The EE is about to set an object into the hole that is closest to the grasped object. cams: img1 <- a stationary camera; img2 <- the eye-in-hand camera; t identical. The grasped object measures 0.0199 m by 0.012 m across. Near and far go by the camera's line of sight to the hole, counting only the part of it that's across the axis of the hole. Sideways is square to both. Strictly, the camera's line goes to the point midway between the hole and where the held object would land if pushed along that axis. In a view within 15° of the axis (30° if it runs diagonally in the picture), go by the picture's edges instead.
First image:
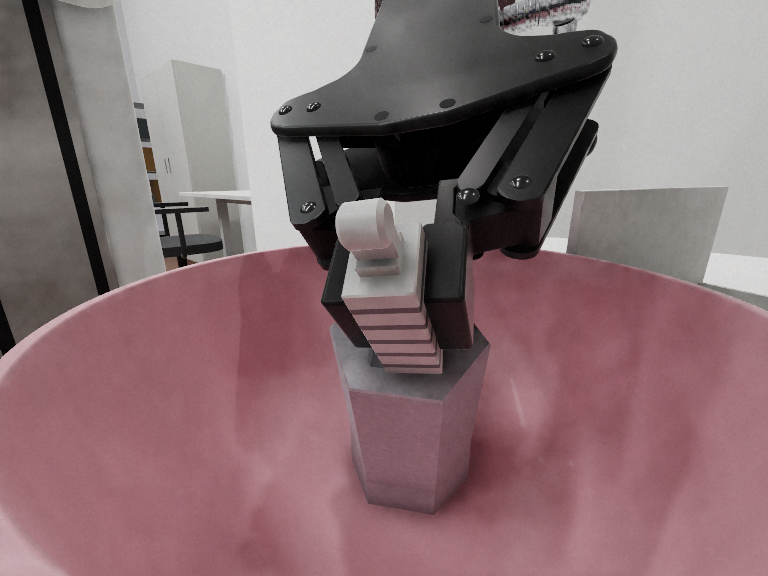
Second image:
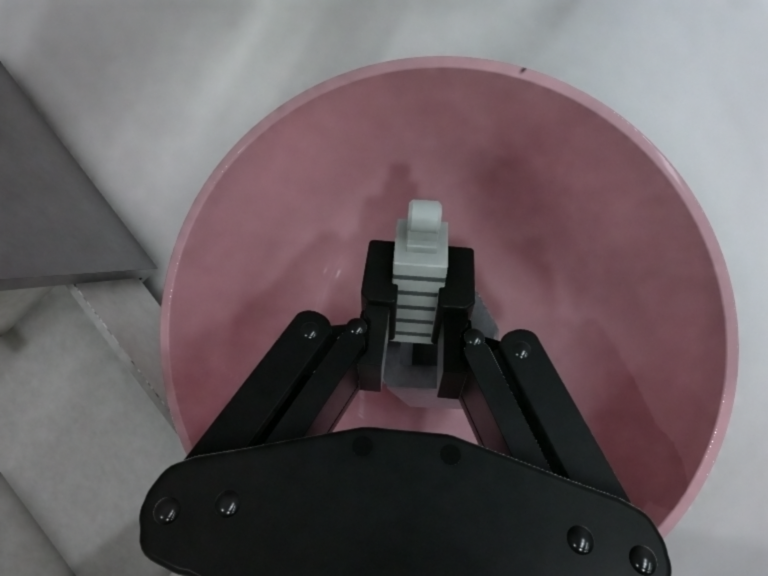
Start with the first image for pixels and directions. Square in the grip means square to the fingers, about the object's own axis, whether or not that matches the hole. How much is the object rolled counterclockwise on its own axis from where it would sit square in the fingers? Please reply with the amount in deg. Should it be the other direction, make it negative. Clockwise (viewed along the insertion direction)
1
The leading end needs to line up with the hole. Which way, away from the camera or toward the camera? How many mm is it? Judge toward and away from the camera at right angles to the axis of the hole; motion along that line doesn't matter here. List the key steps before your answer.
The first image: leading end at x=416, y=330, hole at x=406, y=334
The second image: leading end at x=413, y=311, hole at x=426, y=326
Let g be the gap along the axis, d the offset away from the first image's camera, and s the offset to the right in the first image
s ≈ 2.5 mm
In the first image it looks 0.8 mm out along the axis: 0.68 g + 0.73 d - 0.02 s = 0.8
In the second image it looks 5.1 mm out along the axis: 0.27 g - 0.92 d + 0.29 s = 5.1
Solving: g = 4.8 mm, d = -3.3 mm
So: Away, 3.3 mm
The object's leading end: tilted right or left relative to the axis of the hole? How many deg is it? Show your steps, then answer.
Leading end at x=416, y=330
30 mm back along its center line: x=378, y=250
If it were straight, that would be at x=417, y=209
The difference has a component of 38.6 px left
At about 6.11 px/mm, that's 38.6 / 6.11 = 6.3 mm
Its tail end leans asin(6.3 / 30) = 12° that way, so its leading end points right
So: Right, 12°
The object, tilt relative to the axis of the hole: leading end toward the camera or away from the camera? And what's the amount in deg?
Away, 18°
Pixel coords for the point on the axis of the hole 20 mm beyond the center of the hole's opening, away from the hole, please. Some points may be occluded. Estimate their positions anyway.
x=404, y=267
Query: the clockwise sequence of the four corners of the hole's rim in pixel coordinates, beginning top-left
x=387, y=302, x=437, y=306, x=430, y=374, x=369, y=366
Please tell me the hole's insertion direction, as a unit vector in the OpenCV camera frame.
[0.06, 0.77, 0.64]
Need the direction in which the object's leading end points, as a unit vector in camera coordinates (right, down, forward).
[0.28, 0.51, 0.81]
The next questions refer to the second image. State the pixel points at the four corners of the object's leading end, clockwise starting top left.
x=394, y=280, x=436, y=283, x=435, y=344, x=389, y=341
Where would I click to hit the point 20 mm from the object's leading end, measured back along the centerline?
x=419, y=263
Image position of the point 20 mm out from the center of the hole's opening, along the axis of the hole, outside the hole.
x=417, y=306
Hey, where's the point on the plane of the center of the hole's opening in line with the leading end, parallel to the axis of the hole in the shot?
x=416, y=316
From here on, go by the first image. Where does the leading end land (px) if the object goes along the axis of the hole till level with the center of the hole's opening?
x=416, y=344
